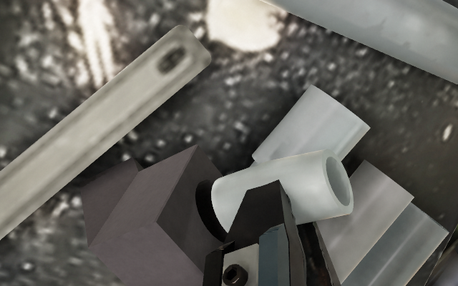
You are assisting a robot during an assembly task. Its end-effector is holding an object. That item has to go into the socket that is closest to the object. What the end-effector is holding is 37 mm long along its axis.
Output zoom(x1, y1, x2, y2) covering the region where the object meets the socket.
zoom(170, 66, 390, 286)
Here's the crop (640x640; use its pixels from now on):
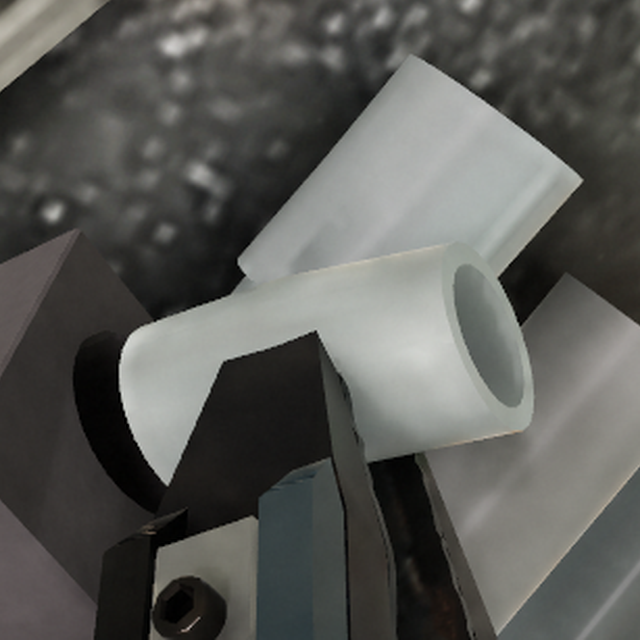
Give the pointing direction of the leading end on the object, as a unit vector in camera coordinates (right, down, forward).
[-0.79, 0.28, 0.55]
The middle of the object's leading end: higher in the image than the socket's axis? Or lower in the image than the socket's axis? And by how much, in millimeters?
lower, 0.4 mm
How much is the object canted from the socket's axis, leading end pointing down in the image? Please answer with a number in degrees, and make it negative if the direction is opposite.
-5
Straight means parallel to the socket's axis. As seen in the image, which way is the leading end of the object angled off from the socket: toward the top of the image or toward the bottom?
top
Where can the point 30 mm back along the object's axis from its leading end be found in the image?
(426, 351)
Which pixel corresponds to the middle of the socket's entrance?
(140, 424)
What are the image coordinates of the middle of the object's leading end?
(179, 414)
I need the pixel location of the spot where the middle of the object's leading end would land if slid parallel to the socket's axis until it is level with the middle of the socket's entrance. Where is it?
(132, 431)
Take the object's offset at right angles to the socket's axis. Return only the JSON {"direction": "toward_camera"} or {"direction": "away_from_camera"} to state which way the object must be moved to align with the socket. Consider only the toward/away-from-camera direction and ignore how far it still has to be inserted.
{"direction": "away_from_camera"}
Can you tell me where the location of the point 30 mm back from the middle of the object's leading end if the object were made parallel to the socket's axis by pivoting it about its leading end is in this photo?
(420, 327)
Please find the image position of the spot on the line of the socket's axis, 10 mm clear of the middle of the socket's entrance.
(211, 399)
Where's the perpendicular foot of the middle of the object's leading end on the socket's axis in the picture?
(187, 408)
